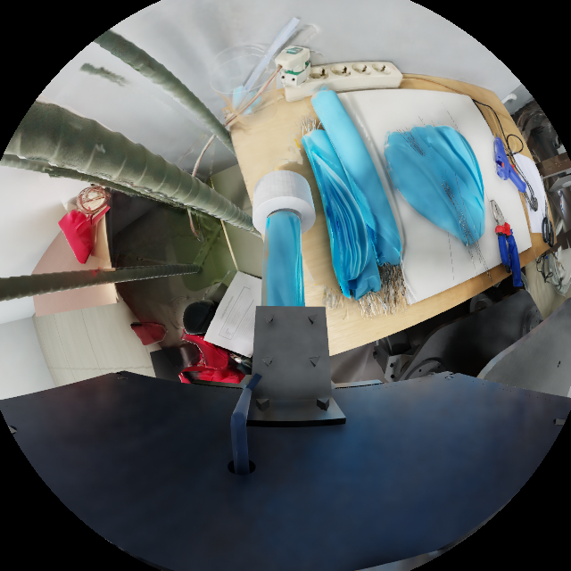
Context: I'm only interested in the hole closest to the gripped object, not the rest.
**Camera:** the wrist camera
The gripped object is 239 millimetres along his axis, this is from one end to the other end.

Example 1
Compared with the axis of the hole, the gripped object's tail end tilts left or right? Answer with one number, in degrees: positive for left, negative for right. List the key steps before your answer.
Leading end at (282, 221)
50 mm back along its center line: (283, 259)
If it were straight, that would be at (286, 259)
The difference has a component of 2.8 px left
At about 1.02 px/mm, that's 2.8 / 1.02 = 2.7 mm
Its tail end leans asin(2.7 / 50) = 3° that way, so its leading end points right
So: 3
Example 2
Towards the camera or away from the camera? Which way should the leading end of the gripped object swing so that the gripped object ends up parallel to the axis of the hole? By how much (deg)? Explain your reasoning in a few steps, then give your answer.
Leading end at (282, 221)
50 mm back along its center line: (283, 259)
If it were straight, that would be at (286, 259)
The difference has a component of 0.5 px away from the camera
At about 0.53 px/mm, that's 0.5 / 0.53 = 0.9 mm
Its tail end leans asin(0.9 / 50) = 1° that way, so its leading end points towards the camera
So: Away, 1°
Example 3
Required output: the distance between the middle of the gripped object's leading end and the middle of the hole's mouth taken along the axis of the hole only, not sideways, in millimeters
1.2 mm
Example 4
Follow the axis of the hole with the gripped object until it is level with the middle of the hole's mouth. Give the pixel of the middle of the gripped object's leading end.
(282, 220)
